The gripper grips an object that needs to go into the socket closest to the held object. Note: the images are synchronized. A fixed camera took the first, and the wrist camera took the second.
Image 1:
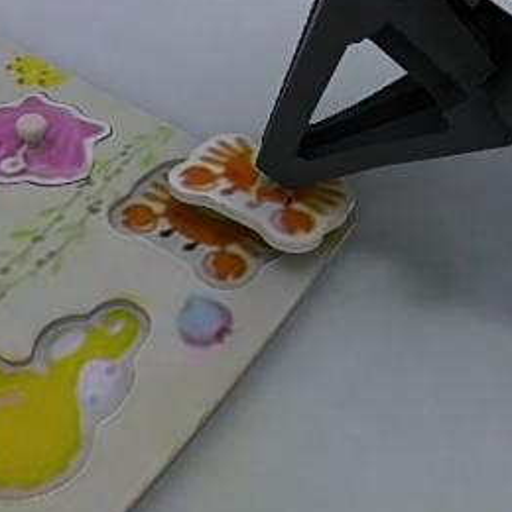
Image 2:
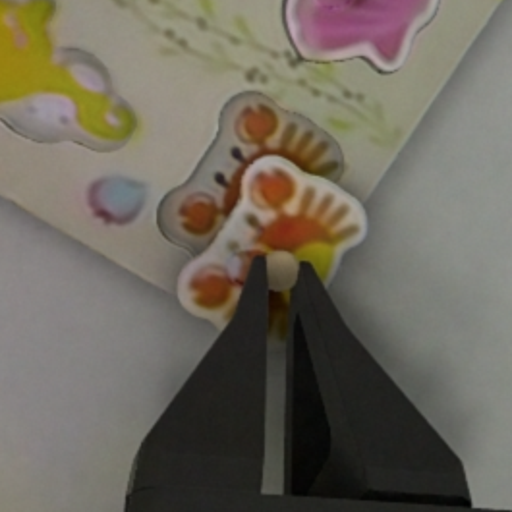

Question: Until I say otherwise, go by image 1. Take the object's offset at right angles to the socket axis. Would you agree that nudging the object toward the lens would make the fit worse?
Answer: No
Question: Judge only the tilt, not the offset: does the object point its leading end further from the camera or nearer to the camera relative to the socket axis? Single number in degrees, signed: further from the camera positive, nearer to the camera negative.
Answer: -5
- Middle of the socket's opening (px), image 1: [202, 218]
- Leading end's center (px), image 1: [261, 191]
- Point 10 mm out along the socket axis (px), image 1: [202, 197]
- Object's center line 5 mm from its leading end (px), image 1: [263, 179]
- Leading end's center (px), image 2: [272, 253]
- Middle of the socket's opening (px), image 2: [249, 190]
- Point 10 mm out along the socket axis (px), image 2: [249, 193]
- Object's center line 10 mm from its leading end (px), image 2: [275, 262]
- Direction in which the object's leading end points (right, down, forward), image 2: [-0.16, -0.13, 0.98]
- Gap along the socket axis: 7.2 mm
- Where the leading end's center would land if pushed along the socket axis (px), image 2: [271, 249]
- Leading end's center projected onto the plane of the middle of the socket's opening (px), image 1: [260, 206]
